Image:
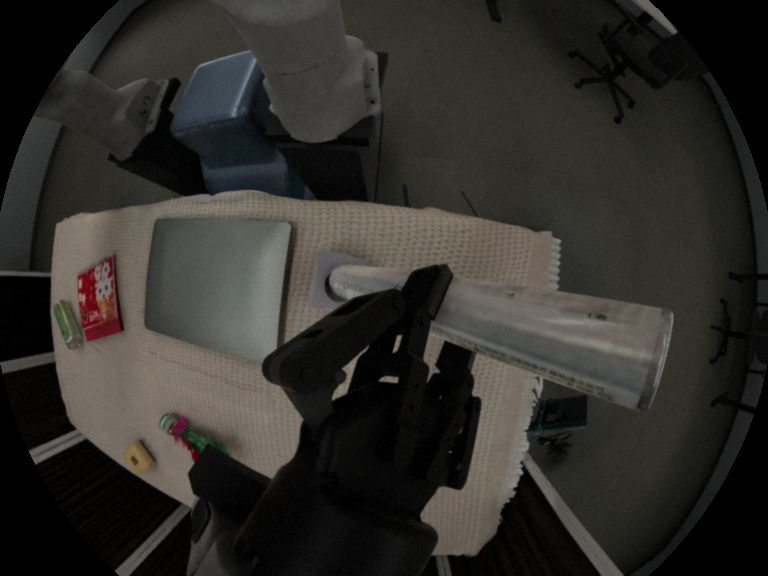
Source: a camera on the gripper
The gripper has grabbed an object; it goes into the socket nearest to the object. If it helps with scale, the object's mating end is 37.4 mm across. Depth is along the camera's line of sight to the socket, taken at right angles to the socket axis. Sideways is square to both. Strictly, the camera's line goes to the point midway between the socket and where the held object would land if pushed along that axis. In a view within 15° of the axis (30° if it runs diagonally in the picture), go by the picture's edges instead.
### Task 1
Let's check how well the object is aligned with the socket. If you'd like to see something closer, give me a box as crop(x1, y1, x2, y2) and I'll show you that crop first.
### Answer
crop(300, 200, 410, 310)
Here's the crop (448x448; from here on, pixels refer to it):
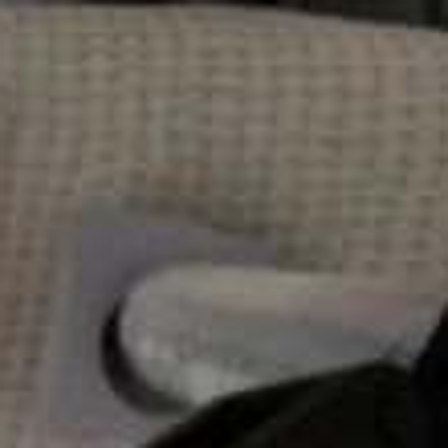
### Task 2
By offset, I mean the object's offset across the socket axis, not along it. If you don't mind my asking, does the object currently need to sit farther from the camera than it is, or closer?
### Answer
closer
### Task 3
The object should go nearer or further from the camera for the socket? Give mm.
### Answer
Nearer, 4 mm.
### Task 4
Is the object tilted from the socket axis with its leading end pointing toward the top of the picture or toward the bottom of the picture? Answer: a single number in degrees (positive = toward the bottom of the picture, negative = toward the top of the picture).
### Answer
-14
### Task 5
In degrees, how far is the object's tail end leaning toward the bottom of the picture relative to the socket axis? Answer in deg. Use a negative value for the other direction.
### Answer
14
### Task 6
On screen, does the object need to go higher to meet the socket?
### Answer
No
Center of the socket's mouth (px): x=162, y=352
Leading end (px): x=178, y=326
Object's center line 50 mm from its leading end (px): x=248, y=345
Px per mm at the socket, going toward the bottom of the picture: 3.4
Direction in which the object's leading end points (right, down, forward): [-0.49, -0.12, 0.87]
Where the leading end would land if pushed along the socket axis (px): x=168, y=331
